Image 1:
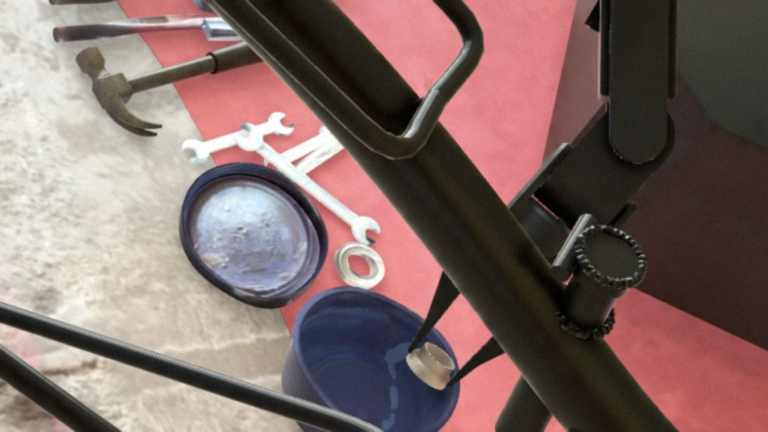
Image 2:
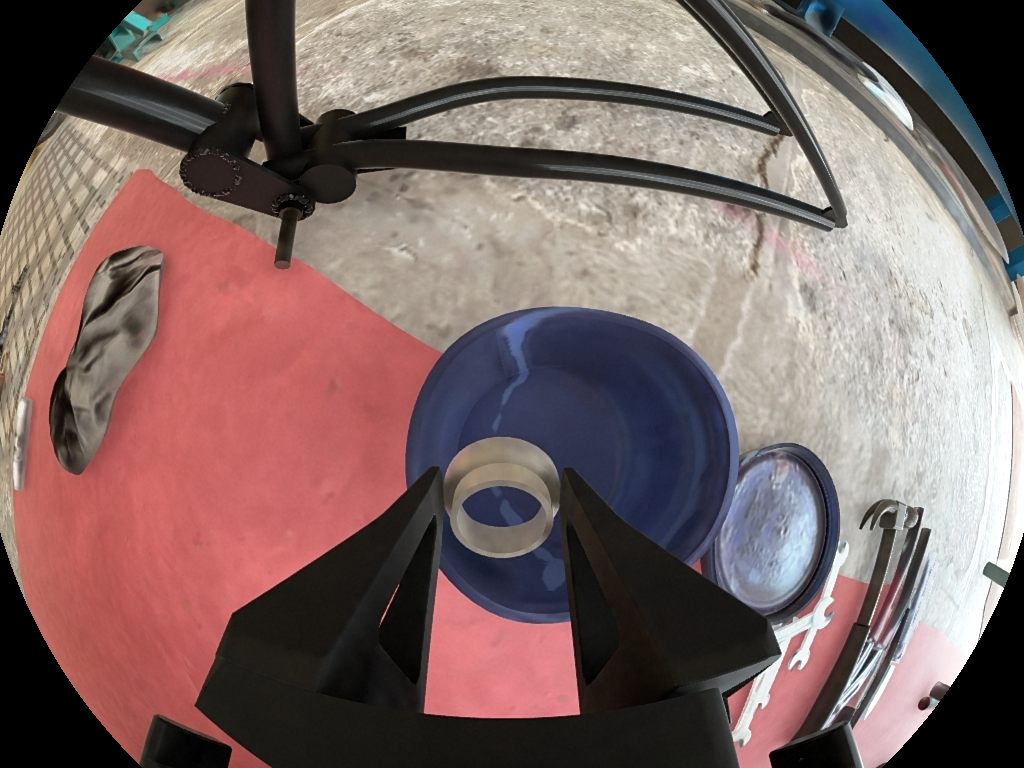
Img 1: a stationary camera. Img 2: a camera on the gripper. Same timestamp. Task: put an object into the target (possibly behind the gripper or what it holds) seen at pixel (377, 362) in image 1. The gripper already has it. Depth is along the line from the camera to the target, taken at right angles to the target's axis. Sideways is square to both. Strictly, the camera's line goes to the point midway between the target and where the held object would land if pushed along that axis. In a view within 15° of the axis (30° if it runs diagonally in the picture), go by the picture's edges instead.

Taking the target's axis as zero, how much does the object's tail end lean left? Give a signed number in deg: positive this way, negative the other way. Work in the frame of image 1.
-2

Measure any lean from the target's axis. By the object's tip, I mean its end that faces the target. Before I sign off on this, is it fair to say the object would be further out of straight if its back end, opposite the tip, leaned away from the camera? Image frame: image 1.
Yes

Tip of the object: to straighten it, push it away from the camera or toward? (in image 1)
Away
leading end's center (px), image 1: (425, 372)
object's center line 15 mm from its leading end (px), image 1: (437, 358)
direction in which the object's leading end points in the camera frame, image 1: [-0.62, 0.73, 0.29]
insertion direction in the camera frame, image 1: [-0.41, 0.56, 0.72]
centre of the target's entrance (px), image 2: (586, 463)
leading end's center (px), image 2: (501, 487)
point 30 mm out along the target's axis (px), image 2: (608, 464)
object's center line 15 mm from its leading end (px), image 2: (501, 515)
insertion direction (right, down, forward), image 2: [-0.04, 0.19, 0.98]
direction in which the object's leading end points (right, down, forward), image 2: [-0.02, -0.32, 0.95]
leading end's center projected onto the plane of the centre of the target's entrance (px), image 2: (501, 483)
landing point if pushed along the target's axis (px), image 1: (414, 385)

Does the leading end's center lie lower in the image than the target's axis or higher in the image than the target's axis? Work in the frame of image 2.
lower

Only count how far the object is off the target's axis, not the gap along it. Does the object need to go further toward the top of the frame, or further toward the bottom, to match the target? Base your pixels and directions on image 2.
Further toward the top
